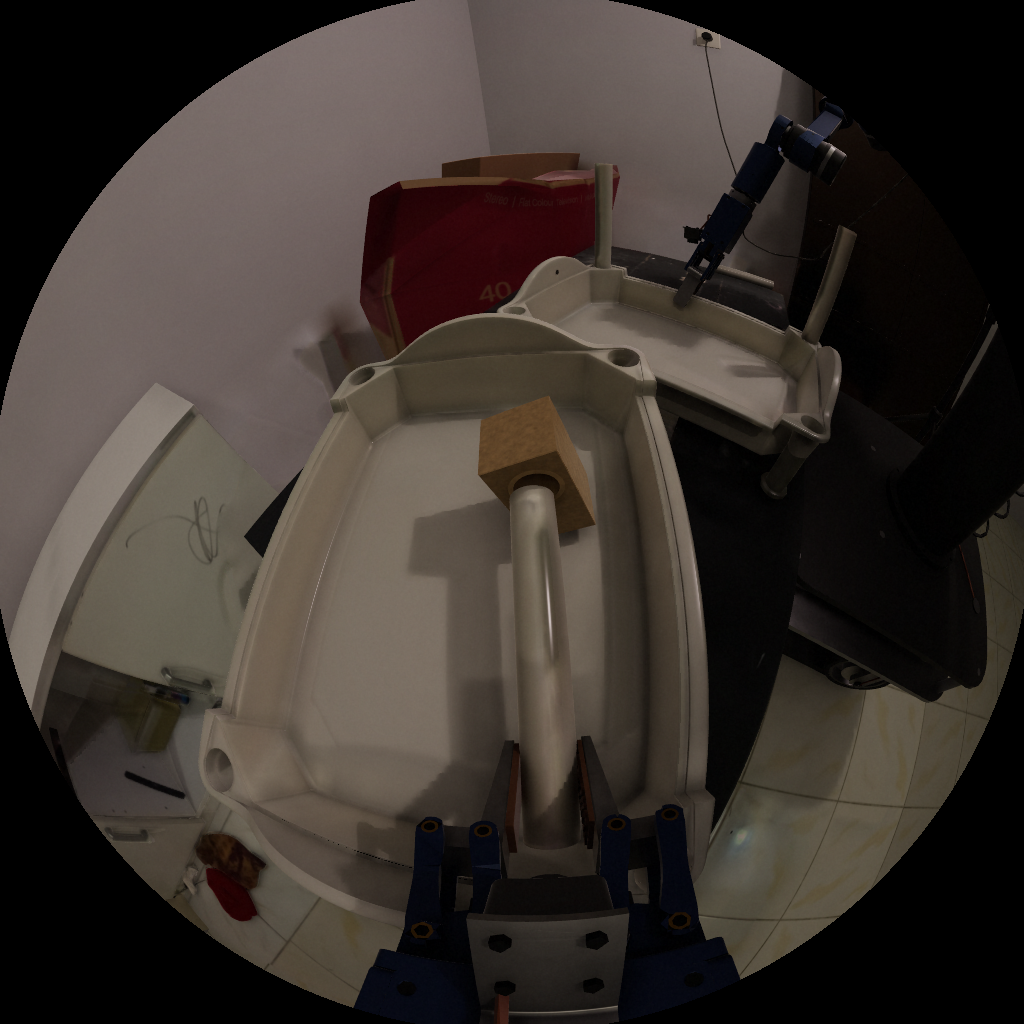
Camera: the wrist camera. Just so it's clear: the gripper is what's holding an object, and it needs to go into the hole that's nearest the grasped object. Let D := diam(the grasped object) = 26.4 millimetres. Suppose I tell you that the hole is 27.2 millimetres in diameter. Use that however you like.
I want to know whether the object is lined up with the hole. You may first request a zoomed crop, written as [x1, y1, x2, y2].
[400, 420, 670, 690]
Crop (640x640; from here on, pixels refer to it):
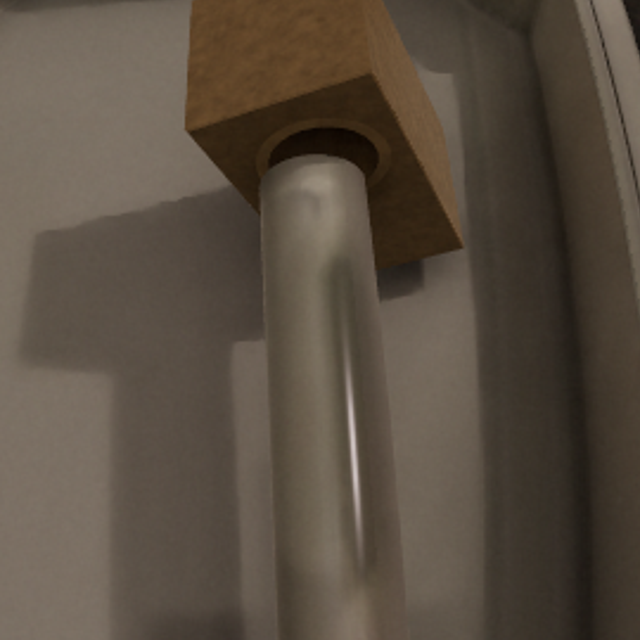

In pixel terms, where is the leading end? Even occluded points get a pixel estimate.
(312, 184)

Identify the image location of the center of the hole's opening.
(323, 162)

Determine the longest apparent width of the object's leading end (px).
105

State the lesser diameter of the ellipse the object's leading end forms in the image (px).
59

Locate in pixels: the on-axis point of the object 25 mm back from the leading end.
(319, 272)

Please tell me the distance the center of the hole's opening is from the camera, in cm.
21.0 cm

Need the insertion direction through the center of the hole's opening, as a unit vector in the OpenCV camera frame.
[-0.02, -0.83, 0.55]

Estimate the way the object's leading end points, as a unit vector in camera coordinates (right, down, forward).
[-0.04, -0.85, 0.53]

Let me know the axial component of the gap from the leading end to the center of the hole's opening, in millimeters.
2.2

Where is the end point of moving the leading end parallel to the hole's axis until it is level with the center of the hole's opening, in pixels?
(311, 177)

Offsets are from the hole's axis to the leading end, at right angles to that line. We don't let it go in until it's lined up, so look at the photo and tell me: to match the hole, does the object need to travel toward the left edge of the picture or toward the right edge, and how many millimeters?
Toward the right edge, 3.2 mm

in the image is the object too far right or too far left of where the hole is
too far left

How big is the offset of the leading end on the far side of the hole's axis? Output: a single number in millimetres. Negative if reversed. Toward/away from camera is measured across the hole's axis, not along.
6.0

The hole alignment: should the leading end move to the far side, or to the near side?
near side

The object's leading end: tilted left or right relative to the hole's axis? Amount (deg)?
0.7° left

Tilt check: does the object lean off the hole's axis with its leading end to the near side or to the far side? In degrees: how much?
2.0° to the near side

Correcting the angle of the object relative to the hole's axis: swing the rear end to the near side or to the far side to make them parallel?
near side
